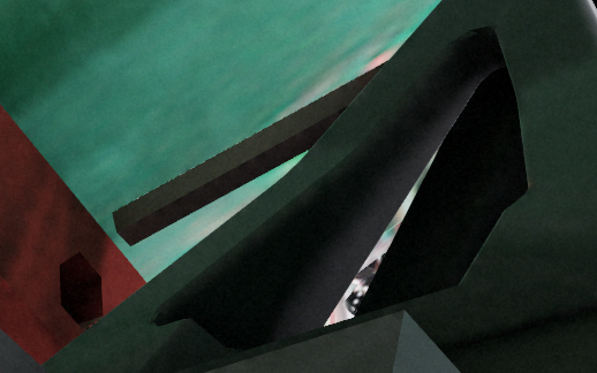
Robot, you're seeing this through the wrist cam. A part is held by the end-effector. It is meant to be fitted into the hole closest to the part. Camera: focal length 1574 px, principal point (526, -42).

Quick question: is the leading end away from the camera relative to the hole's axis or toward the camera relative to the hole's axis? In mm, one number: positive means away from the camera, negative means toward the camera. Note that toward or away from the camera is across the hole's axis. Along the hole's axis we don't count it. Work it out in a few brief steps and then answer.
Leading end at (125, 226), hole at (81, 290)
Gap along the axis ≈ 7.0 mm
Pushed straight in, it lands at (77, 243)
Its miss has a component of 9.4 px away from the camera
Scale that way ≈ 4.68 px/mm
Offset = 9.4 / 4.68 = 2.0 mm
Final answer: 2.0

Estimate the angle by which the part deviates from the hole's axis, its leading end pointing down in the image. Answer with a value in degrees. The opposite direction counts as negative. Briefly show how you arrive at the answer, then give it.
Leading end at (125, 226)
20 mm back along its center line: (262, 151)
If it were straight, that would be at (269, 178)
The difference has a component of 28.1 px up in the image
At about 8.46 px/mm, that's 28.1 / 8.46 = 3.3 mm
Its rear end leans asin(3.3 / 20) = 9° that way, so its leading end points down in the image
Final answer: 9

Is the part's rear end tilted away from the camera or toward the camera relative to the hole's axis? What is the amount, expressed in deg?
3 degrees away

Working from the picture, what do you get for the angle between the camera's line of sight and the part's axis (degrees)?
62

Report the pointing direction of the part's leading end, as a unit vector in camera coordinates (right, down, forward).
[-0.86, 0.48, 0.18]

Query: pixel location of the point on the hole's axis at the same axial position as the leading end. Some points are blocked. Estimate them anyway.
(130, 274)
